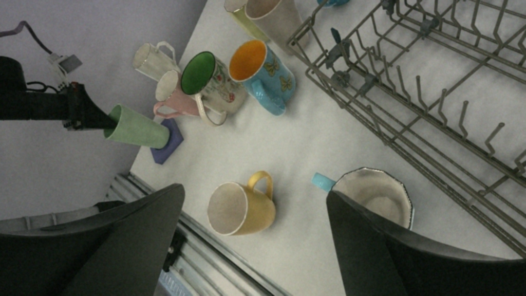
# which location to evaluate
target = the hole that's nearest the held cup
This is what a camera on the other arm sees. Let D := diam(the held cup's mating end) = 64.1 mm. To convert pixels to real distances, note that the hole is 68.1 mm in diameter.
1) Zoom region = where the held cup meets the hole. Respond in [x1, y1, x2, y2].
[80, 70, 180, 170]
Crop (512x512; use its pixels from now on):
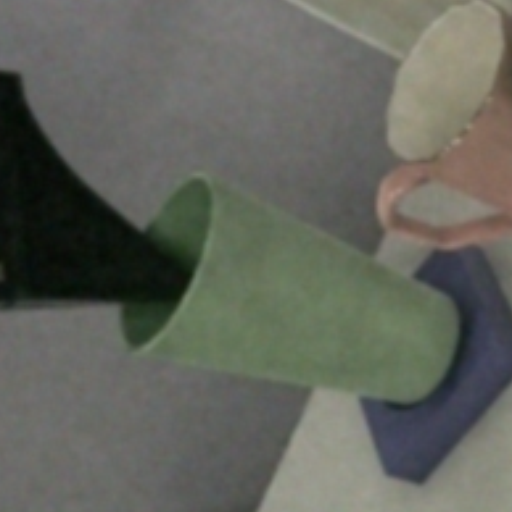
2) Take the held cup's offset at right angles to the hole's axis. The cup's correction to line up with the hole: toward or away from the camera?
Away
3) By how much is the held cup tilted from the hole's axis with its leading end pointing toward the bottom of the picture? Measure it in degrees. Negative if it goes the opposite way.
-1
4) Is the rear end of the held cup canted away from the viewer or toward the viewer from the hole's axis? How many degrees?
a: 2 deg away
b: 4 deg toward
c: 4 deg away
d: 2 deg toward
c
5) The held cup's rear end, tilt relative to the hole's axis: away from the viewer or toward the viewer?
away
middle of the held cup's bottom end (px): (426, 349)
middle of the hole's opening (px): (417, 350)
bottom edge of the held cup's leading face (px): (405, 403)
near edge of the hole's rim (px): (450, 362)
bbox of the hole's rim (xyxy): [376, 291, 458, 410]
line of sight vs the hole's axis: 59 deg
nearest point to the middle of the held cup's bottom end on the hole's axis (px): (411, 348)
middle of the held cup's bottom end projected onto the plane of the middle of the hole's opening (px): (431, 351)
